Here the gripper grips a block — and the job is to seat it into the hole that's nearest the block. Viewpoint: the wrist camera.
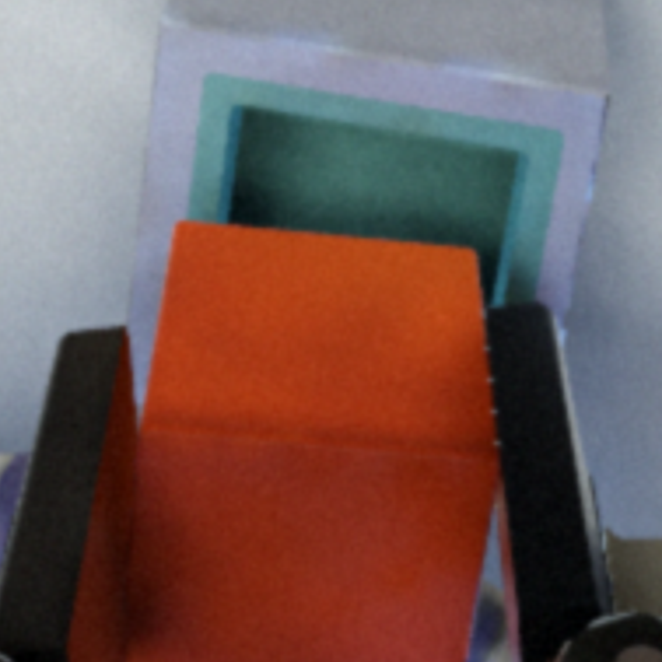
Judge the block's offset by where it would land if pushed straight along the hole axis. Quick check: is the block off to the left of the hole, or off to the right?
It's off to the left.
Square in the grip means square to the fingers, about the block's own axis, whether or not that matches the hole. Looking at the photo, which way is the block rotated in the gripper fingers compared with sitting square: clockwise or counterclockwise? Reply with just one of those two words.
clockwise
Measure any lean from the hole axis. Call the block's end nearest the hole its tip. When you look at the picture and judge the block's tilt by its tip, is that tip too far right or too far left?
The tip is too far left.
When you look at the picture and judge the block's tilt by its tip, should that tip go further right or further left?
The tip should go further right.
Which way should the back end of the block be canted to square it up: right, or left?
It should be canted left.
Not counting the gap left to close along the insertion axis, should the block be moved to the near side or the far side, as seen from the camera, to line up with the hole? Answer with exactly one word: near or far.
near
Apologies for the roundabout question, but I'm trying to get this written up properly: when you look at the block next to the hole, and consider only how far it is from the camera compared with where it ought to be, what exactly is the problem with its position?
It's too far from the camera
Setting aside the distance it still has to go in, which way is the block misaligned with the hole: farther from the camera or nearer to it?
Farther
